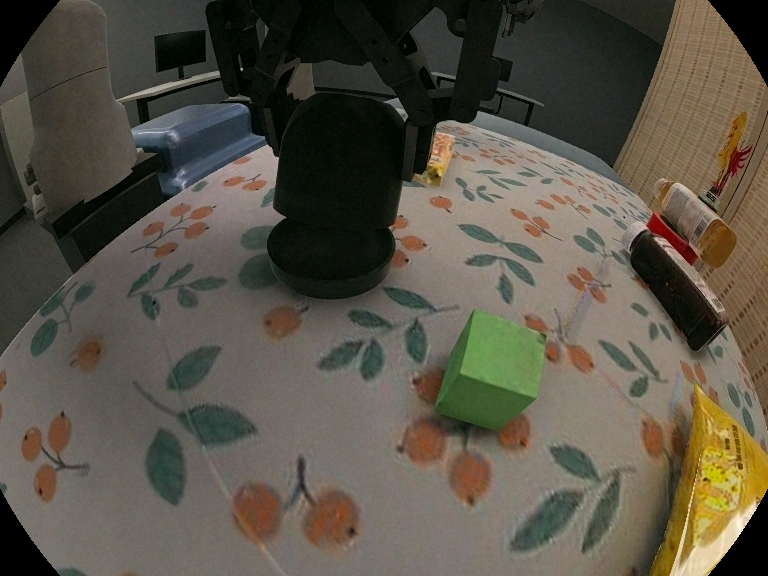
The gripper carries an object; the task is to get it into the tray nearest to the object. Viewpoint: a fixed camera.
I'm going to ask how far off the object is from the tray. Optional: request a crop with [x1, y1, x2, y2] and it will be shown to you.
[240, 40, 510, 310]
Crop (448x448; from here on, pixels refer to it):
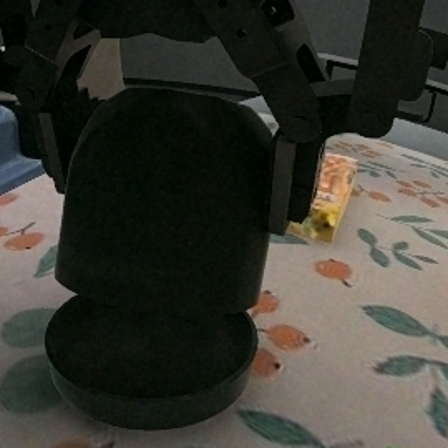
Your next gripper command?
Swing the object's top 6 degrees left and 15 degrees closer to the camera, pivoting on its lower end. Move the object 1.8 mm left and 4.1 mm closer to the camera. Then guide it straight in.
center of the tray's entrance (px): (151, 328)
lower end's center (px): (157, 279)
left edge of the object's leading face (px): (56, 269)
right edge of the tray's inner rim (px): (252, 330)
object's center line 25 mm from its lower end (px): (167, 214)
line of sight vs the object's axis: 75 degrees
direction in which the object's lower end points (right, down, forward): [-0.19, 0.86, 0.47]
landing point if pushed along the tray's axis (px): (156, 322)
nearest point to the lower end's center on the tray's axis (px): (152, 285)
